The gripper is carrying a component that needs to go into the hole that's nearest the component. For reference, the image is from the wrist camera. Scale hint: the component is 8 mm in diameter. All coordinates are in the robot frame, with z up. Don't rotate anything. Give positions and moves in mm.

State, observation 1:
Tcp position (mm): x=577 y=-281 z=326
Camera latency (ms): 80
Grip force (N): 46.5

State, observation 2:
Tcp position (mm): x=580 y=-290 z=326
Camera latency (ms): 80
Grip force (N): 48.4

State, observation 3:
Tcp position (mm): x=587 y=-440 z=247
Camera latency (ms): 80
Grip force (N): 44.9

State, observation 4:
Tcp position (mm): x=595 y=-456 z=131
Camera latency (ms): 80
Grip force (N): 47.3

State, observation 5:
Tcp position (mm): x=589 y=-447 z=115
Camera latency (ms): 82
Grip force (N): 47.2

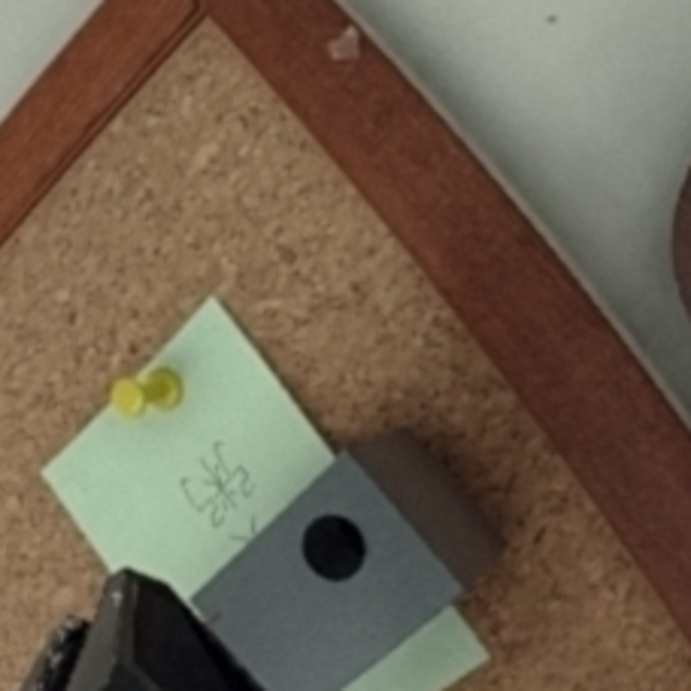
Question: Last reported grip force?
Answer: 47.2 N
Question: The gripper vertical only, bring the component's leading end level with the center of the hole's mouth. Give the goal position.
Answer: x=589 y=-447 z=86
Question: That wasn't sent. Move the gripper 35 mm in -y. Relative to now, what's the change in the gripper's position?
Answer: x=0 y=-35 z=0
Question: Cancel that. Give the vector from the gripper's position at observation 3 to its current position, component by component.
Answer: x=2 y=-7 z=-132
